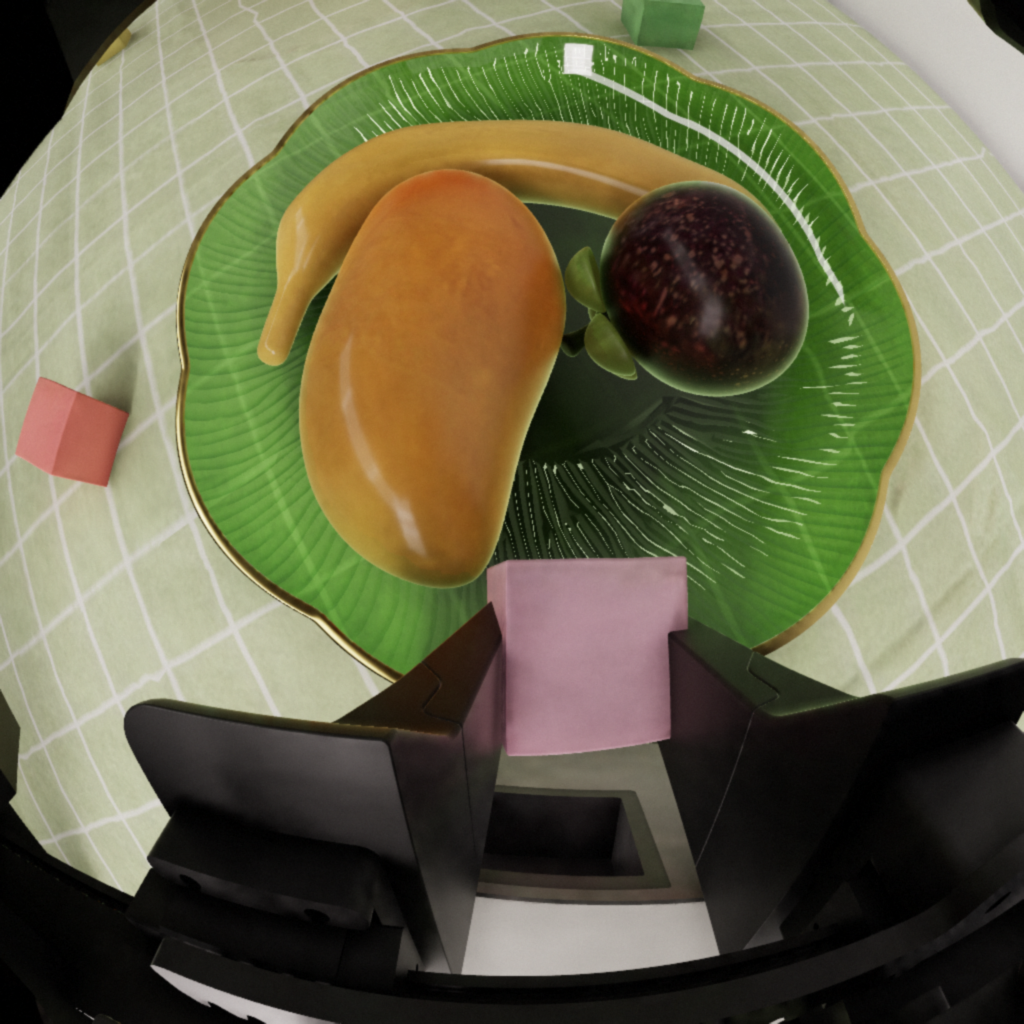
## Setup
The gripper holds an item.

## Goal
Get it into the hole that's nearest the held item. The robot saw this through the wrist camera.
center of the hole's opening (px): x=551, y=829
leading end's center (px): x=576, y=726
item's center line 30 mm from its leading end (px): x=575, y=582
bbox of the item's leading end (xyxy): [489, 702, 687, 759]
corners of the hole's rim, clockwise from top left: x=480, y=788, x=621, y=797, x=645, y=876, x=456, y=865
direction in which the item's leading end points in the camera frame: [0.02, 0.99, -0.15]
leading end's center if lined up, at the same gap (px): x=562, y=729
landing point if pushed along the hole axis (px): x=565, y=825

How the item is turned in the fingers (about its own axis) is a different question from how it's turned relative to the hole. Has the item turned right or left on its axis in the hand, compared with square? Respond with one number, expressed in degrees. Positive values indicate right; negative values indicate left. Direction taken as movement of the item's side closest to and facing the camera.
8

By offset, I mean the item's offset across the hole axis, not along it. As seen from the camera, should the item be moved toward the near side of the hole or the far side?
near

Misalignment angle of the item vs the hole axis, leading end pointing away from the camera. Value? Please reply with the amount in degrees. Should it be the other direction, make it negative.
-2

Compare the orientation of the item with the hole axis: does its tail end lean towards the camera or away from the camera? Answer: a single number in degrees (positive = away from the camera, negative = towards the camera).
2

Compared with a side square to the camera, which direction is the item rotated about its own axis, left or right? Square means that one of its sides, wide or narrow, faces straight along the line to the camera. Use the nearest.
right

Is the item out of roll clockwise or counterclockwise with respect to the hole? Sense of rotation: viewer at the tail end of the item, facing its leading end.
counterclockwise
